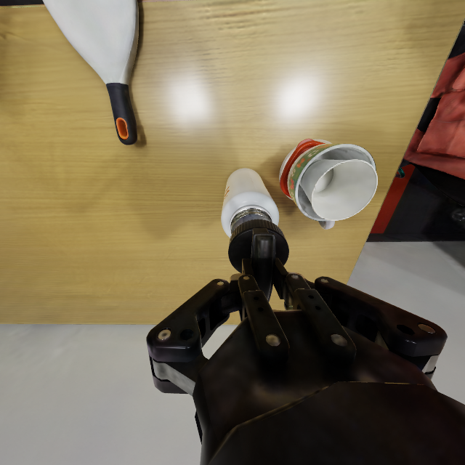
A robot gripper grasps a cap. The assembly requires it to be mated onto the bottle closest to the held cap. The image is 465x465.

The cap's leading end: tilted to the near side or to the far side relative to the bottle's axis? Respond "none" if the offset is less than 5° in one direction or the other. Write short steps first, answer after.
Leading end at [256, 244]
50 mm back along its center line: [260, 271]
If it were straight, that would be at [262, 272]
The difference has a component of 1.8 px to the near side
At about 0.76 px/mm, that's 1.8 / 0.76 = 2.4 mm
Its tail end leans asin(2.4 / 50) = 3° that way, so its leading end points to the far side
Answer: none
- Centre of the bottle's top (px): [252, 232]
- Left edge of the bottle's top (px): [231, 236]
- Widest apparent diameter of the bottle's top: 43 px
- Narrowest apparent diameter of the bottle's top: 36 px
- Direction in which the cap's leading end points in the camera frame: [0.05, -0.47, 0.88]
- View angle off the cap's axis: 32°
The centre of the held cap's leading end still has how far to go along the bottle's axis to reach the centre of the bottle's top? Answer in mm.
Unclear at this size: probably 12 to 37 mm. A closer look would settle it.
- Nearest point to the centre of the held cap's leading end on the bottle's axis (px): [254, 244]
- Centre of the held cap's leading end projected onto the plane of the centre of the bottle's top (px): [254, 232]
